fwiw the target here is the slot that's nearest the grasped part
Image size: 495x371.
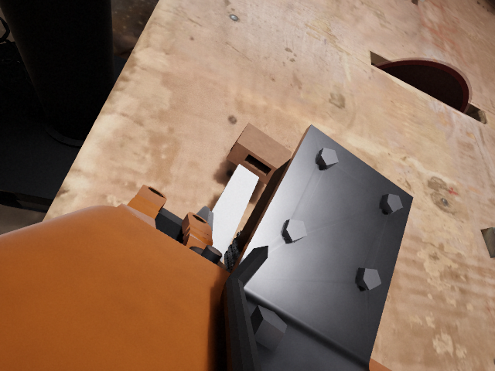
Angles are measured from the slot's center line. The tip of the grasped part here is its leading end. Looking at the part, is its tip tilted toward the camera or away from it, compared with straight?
toward
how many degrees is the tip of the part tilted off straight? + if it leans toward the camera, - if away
+3°
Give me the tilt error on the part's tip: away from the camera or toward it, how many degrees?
Toward the camera, 3°
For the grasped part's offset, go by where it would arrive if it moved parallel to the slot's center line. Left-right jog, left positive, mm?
-6 mm
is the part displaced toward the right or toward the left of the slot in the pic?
toward the left
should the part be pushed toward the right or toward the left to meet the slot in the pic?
toward the right
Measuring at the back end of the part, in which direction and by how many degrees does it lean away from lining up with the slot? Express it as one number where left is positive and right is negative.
+2°
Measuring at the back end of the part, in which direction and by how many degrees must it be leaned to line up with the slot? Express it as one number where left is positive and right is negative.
-2°
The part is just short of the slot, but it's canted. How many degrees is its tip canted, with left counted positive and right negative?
-2°
